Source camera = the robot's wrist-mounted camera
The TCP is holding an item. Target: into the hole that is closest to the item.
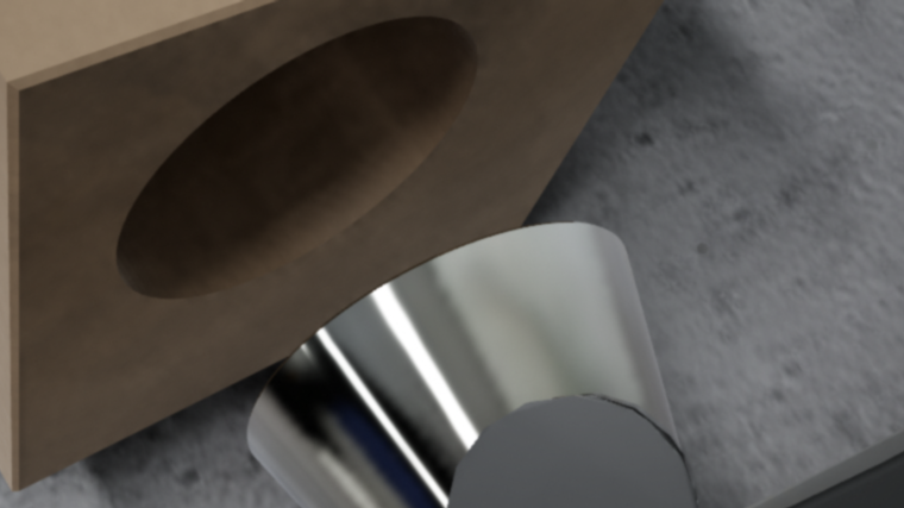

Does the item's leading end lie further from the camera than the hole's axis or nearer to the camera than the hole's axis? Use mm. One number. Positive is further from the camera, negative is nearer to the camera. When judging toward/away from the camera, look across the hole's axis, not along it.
0
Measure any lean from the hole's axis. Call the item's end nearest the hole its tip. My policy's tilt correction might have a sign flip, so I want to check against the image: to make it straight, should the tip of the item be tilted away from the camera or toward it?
The tip should be tilted toward the camera.
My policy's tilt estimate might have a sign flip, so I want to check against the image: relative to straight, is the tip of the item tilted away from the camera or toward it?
The tip is tilted away from the camera.
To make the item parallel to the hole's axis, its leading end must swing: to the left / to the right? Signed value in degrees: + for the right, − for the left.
-5.6
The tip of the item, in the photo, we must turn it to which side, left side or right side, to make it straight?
left
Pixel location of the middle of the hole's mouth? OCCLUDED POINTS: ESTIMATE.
[304, 168]
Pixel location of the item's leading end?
[441, 356]
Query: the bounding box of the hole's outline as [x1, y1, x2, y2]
[116, 16, 477, 298]
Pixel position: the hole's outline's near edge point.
[247, 87]
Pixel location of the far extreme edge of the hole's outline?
[346, 227]
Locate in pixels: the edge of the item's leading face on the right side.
[625, 250]
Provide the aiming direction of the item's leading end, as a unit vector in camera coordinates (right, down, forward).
[-0.44, -0.80, 0.40]
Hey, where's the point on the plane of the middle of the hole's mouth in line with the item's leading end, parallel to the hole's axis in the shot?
[308, 167]
